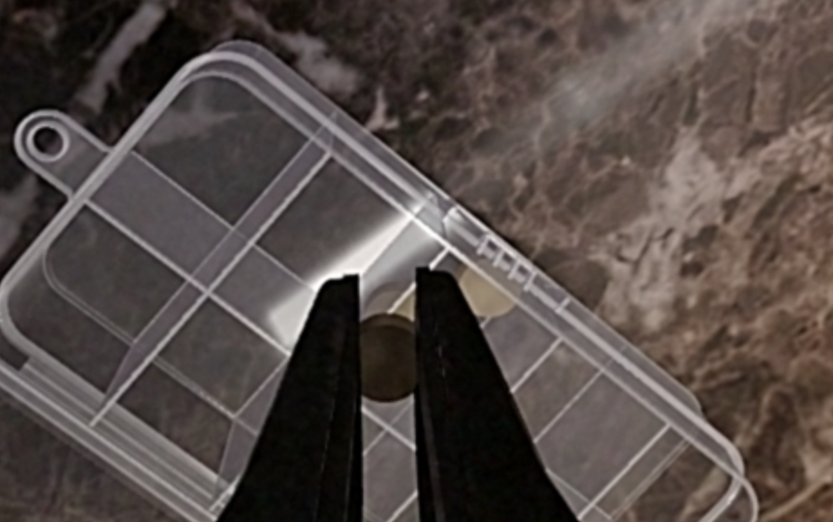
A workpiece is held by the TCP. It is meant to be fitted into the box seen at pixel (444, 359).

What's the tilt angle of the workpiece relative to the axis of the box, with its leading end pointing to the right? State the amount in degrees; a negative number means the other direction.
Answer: 0
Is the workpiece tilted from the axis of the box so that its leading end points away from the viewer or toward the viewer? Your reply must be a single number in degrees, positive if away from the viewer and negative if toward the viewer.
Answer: 1
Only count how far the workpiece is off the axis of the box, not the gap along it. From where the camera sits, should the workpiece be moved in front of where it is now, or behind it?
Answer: behind
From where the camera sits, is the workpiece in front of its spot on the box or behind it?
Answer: in front
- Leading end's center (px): (386, 343)
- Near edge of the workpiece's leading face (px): (383, 306)
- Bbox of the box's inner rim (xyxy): [329, 249, 559, 464]
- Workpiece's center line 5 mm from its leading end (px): (386, 367)
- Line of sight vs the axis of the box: 39°
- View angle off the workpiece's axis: 37°
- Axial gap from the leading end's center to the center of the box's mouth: 9 mm
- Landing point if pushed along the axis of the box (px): (385, 302)
